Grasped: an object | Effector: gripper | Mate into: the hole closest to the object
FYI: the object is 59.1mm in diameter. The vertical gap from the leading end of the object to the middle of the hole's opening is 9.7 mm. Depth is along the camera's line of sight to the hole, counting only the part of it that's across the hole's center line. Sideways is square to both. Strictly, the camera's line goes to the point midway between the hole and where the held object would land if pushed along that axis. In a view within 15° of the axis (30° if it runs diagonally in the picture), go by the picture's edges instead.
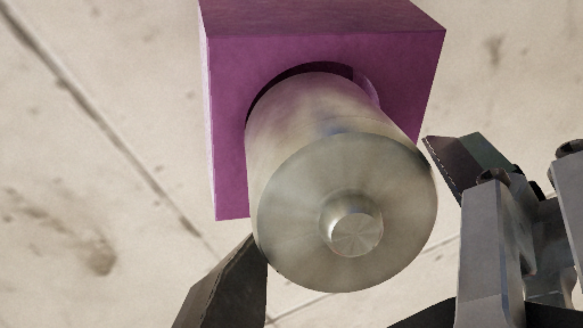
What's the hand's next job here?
Swing the object's tail end 15° further from the camera, pivoting on its leading end. Move the object 3 mm to the right. Then guide it straight in.
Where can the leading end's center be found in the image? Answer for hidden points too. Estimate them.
[313, 139]
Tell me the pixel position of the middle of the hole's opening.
[313, 126]
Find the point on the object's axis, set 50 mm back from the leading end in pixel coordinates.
[336, 192]
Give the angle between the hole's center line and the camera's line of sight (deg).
36°
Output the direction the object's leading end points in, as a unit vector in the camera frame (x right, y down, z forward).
[-0.11, -0.40, 0.91]
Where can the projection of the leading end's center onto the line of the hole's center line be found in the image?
[319, 137]
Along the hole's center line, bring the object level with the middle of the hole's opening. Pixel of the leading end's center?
[307, 127]
